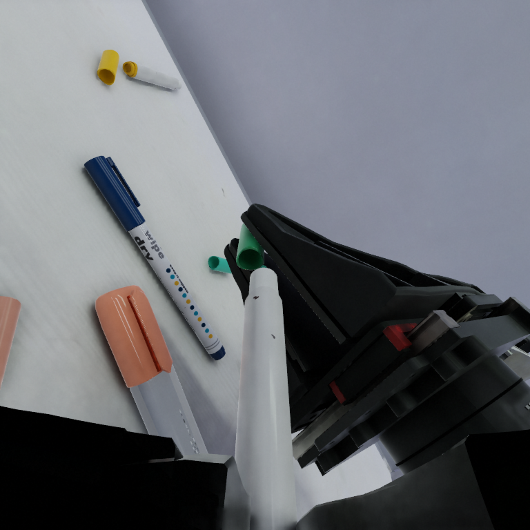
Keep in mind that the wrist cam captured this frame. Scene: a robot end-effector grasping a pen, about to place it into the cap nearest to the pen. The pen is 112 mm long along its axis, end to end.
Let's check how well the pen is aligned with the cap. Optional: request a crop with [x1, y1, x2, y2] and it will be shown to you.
[180, 150, 380, 350]
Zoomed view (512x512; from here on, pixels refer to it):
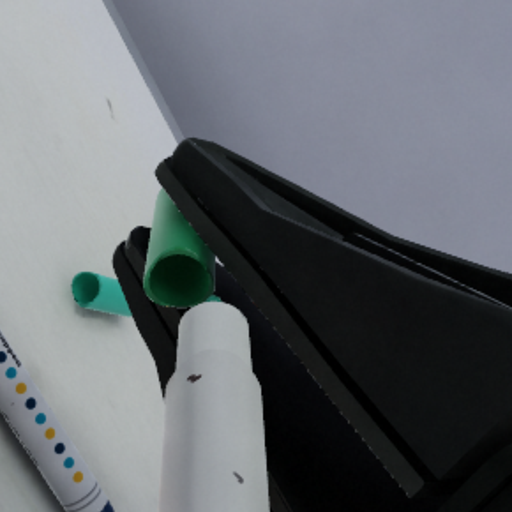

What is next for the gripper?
Tilt the pen's tail end 5° towards the camera, pivoting on its leading end. Shift the pen 5.4 mm left and 9.2 mm away from the camera. Then slide it straight in.
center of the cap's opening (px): [179, 281]
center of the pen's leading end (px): [213, 298]
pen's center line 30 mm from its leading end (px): [214, 458]
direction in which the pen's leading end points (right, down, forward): [-0.01, -0.60, 0.80]
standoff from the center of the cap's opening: 19.4 mm
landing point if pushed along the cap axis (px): [214, 233]
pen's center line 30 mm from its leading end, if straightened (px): [212, 442]
